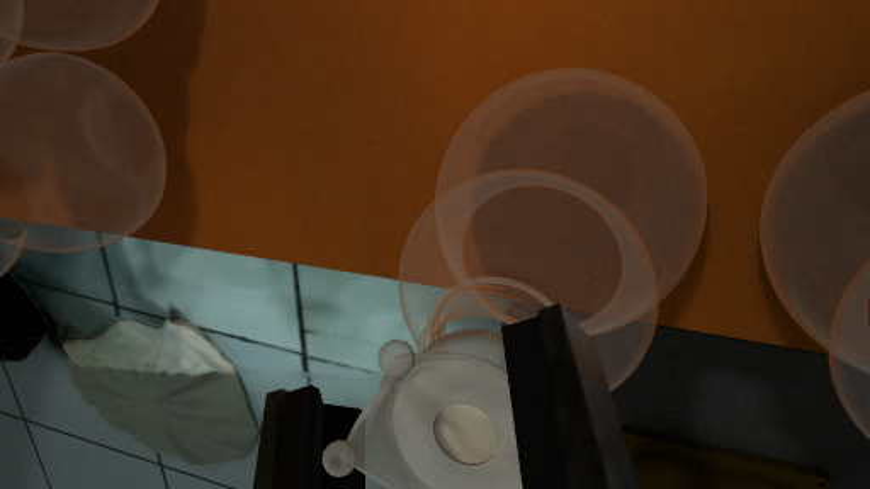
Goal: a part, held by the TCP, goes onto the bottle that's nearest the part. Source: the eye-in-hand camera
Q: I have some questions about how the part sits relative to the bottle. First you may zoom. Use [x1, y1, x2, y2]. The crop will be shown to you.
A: [380, 219, 650, 489]
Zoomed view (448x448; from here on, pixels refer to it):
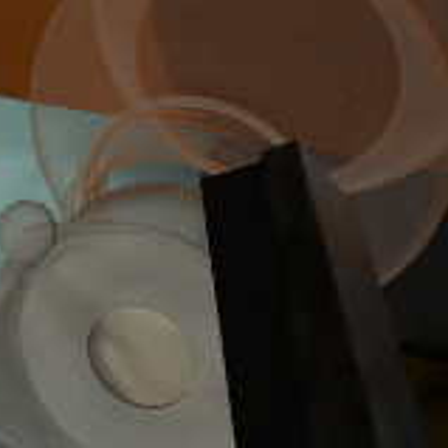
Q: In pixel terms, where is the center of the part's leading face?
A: [171, 308]
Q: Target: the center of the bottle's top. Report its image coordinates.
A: [173, 256]
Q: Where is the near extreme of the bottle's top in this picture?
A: [214, 166]
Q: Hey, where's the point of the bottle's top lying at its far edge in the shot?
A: [137, 336]
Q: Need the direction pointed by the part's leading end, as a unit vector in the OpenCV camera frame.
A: [0.34, -0.20, 0.92]
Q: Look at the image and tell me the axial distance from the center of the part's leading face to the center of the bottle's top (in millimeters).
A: 8.1 mm
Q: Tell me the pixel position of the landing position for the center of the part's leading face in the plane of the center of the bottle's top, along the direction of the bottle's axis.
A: [187, 274]
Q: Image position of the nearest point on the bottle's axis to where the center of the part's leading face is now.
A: [157, 290]
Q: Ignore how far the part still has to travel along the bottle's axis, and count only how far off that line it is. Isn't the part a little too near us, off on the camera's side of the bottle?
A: No
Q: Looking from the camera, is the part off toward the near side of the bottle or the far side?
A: Far side
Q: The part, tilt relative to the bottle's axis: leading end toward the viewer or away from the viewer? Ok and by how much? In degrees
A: Away, 14 degrees
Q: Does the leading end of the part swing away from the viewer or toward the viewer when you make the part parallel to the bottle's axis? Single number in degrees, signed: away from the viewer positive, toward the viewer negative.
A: -14
